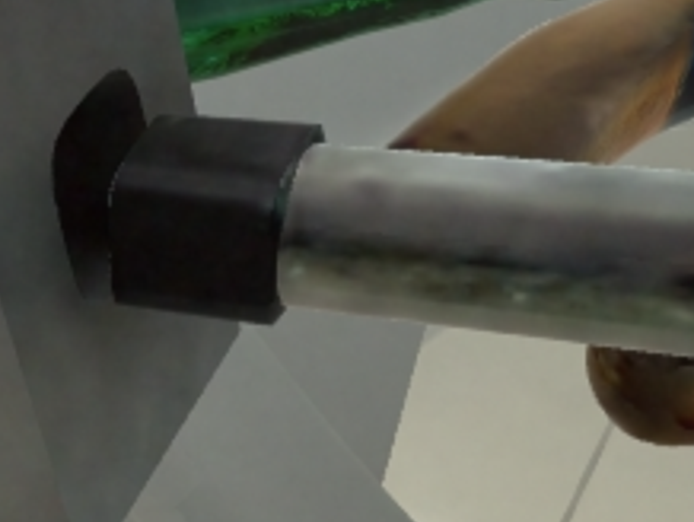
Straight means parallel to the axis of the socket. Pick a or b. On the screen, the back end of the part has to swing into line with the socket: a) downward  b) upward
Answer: b

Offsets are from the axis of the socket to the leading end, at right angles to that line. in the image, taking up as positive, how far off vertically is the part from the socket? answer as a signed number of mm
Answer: -1.9 mm

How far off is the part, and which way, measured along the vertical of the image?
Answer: 1.9 mm toward the bottom

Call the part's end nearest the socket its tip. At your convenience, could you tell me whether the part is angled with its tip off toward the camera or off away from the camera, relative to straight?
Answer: Toward
